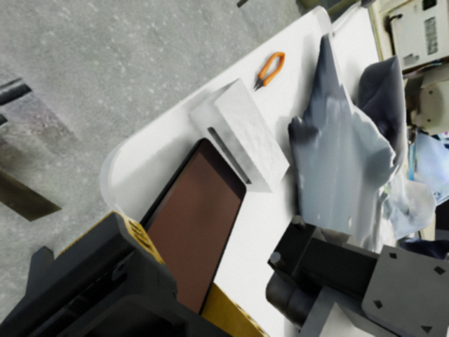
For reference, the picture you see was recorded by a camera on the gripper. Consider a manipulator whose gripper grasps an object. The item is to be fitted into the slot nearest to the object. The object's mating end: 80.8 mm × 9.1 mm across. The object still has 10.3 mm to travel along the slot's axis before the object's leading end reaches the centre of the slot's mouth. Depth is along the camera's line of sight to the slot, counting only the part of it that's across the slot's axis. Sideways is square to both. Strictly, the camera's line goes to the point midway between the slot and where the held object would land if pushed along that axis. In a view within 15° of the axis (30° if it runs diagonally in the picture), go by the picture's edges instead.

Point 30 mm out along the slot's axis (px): [215, 177]
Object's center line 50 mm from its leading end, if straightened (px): [197, 199]
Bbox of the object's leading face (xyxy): [201, 136, 247, 187]
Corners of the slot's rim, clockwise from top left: [206, 128], [212, 126], [252, 184], [246, 184]
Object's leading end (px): [225, 164]
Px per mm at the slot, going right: 0.9
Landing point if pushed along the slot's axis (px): [230, 157]

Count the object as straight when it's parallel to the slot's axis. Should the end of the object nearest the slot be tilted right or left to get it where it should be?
right
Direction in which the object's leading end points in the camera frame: [0.35, -0.69, 0.64]
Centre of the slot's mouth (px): [230, 157]
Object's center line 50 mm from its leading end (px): [207, 201]

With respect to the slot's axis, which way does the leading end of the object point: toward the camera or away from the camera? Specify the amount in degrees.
Away, 10°

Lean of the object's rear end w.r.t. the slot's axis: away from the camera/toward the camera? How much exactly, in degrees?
Toward, 10°
